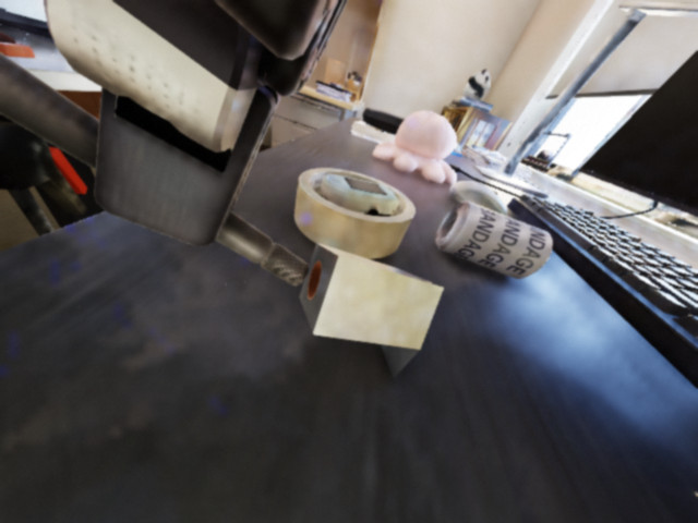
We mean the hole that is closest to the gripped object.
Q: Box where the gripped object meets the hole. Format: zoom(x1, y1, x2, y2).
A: zoom(210, 180, 360, 330)
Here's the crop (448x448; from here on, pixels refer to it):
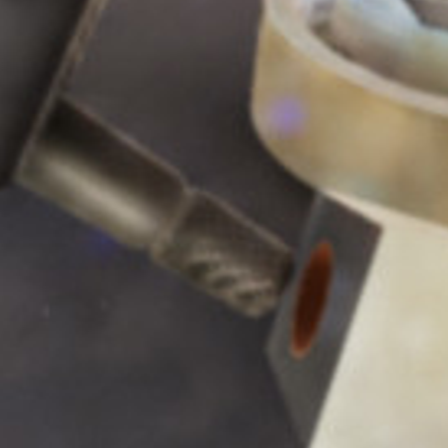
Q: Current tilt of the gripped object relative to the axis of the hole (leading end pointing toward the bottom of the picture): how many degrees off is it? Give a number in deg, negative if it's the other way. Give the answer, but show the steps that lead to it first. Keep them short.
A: Leading end at [273, 284]
20 mm back along its center line: [117, 186]
If it were straight, that would be at [87, 238]
The difference has a component of 56.9 px toward the top of the picture
At about 9.81 px/mm, that's 56.9 / 9.81 = 5.8 mm
Its back end leans asin(5.8 / 20) = 17° that way, so its leading end points toward the bottom of the picture
So: 17
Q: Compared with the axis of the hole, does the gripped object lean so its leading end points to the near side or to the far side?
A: Far side
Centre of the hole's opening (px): [310, 297]
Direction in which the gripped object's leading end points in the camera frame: [0.65, 0.53, 0.54]
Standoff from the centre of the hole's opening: 4.6 mm
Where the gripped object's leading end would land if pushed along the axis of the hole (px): [311, 294]
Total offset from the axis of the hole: 0.5 mm
